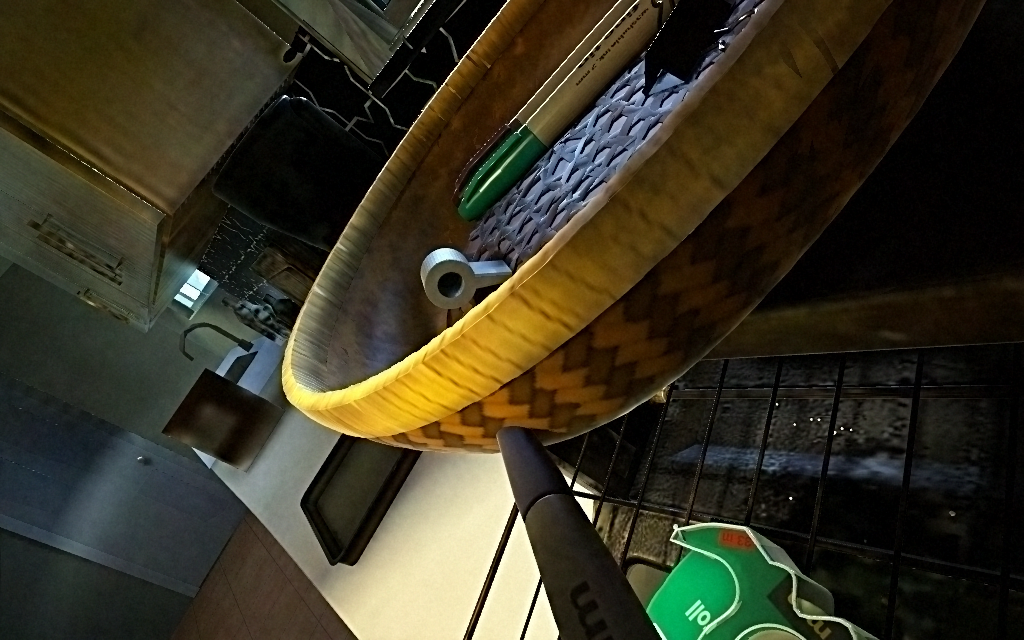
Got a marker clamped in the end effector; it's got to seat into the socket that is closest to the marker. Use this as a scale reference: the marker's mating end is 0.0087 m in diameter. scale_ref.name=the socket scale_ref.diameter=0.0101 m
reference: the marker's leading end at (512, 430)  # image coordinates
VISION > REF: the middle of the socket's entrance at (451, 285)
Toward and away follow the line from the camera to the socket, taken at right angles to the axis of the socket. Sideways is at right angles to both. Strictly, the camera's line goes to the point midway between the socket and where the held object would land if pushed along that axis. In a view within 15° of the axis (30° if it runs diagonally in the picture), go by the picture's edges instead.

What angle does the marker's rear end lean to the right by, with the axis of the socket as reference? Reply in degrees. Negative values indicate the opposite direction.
1.0
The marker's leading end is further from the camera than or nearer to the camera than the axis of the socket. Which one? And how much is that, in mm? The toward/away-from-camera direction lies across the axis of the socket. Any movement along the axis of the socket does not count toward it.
nearer, 4 mm
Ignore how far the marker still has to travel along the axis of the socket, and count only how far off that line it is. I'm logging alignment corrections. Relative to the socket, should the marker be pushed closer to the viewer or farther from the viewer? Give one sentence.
It should be pushed farther from the viewer.
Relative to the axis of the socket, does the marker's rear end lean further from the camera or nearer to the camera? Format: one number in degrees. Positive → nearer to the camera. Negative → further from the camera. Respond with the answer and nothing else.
-2.0
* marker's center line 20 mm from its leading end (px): (542, 495)
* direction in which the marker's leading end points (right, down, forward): [-0.26, -0.39, 0.88]
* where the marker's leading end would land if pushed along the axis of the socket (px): (445, 276)
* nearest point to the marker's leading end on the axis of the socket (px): (521, 444)
